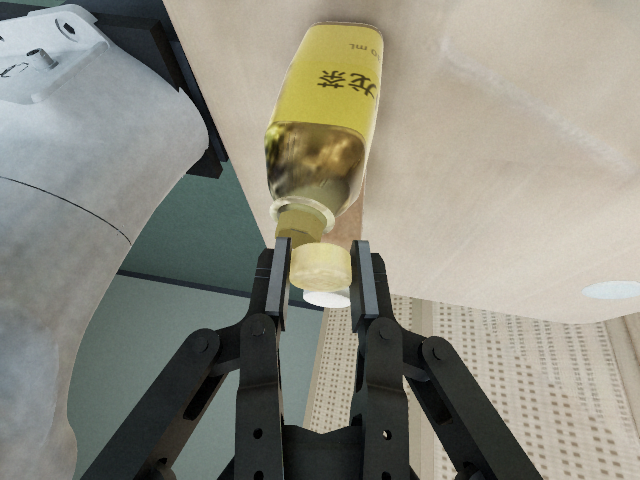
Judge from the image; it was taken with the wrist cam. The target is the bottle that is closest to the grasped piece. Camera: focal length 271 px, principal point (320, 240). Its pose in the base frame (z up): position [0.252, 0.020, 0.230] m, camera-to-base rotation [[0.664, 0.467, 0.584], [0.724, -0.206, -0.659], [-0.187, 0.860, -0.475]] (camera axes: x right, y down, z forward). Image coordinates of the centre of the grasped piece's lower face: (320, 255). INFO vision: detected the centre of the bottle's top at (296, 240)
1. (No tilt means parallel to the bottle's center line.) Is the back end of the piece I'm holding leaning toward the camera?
Yes.
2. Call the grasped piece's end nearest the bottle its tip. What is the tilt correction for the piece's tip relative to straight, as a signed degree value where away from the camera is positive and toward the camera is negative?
-2°
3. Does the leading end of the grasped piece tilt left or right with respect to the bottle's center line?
left
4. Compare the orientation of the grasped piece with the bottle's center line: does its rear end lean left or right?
right
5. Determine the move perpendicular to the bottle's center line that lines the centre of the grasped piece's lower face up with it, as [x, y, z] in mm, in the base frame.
[-8.9, -10.2, 0.0]
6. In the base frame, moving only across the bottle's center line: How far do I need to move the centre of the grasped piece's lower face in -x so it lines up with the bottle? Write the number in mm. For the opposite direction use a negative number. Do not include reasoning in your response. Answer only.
8.9
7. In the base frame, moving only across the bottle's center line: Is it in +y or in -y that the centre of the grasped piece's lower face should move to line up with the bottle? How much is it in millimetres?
-y, 10.2 mm
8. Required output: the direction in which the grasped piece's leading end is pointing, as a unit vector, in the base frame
[-0.10, -0.12, -0.99]
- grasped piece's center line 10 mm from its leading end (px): (319, 274)
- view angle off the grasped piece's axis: 64°
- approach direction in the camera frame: [0.19, -0.86, 0.47]
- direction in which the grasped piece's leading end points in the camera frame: [0.04, -0.87, 0.49]
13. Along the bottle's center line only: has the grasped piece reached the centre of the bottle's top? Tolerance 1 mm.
no
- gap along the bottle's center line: 6.8 mm
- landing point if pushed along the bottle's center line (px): (322, 244)
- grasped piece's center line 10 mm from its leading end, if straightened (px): (316, 274)
